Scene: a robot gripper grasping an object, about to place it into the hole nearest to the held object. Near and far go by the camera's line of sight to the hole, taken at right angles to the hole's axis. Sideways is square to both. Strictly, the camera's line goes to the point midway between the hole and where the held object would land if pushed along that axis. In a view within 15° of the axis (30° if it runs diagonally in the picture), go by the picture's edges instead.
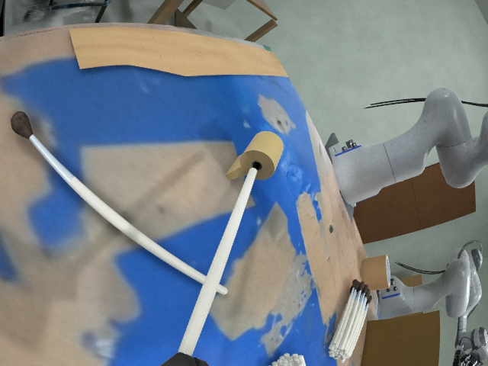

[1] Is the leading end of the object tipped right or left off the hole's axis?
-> Left

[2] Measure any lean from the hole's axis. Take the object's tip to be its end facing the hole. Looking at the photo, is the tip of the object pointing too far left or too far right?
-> It's pointing too far left.

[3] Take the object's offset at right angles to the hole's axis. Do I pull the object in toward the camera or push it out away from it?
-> Push it out away from the camera, 1.9 mm.

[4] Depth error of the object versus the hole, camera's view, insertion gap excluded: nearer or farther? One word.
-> nearer

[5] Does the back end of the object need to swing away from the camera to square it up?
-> Yes

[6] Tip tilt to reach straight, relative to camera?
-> 7° toward the camera.

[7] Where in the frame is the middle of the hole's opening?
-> (256, 165)

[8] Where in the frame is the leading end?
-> (253, 170)

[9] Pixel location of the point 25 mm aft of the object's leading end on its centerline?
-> (246, 189)

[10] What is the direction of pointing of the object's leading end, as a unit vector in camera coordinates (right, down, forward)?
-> [0.23, -0.59, 0.78]

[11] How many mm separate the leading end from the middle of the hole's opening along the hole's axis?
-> 9.6 mm

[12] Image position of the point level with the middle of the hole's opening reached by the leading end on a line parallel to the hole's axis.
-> (257, 163)
